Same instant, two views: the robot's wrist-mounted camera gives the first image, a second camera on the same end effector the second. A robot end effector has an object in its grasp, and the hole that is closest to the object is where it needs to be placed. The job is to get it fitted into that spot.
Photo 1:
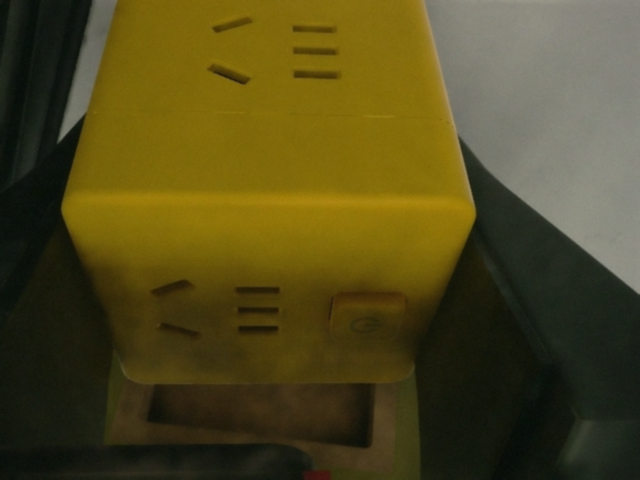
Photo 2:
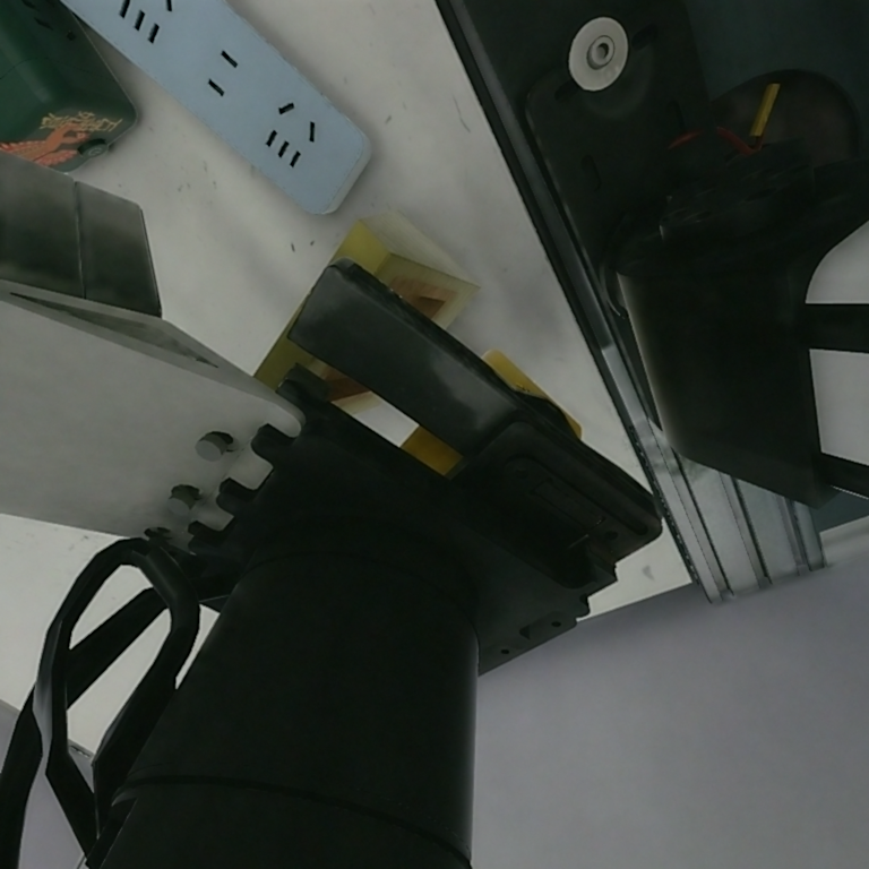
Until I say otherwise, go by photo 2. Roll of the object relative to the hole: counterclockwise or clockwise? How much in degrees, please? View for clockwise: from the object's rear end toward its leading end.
Counterclockwise, 8 deg

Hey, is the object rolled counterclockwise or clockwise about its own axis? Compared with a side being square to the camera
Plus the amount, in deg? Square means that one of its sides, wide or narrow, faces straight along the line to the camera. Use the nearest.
Counterclockwise, 28 deg

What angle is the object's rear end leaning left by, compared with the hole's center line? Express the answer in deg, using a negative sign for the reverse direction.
-4

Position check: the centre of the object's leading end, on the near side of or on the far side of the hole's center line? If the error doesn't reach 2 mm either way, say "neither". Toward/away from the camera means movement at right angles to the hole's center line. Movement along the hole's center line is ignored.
neither

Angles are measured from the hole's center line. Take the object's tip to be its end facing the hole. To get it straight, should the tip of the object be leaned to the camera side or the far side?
Lean it 7° to the far side.

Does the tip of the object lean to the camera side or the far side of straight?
It leans to the camera side, by 7°.
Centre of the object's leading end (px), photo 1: (271, 272)
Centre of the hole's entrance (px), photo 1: (270, 327)
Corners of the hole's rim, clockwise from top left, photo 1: (185, 224), (383, 249), (371, 448), (137, 420)
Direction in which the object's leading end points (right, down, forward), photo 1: [-0.07, 0.61, 0.79]
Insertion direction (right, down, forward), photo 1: [-0.07, 0.50, 0.86]
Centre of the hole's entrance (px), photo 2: (379, 351)
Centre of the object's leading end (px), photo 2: (434, 408)
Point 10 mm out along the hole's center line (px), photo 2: (395, 366)
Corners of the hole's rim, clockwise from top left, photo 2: (393, 290), (446, 301), (371, 391), (301, 409)
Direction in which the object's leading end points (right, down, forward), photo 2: [-0.74, -0.67, -0.03]
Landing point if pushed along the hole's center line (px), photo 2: (379, 350)
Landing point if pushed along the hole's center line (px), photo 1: (270, 328)
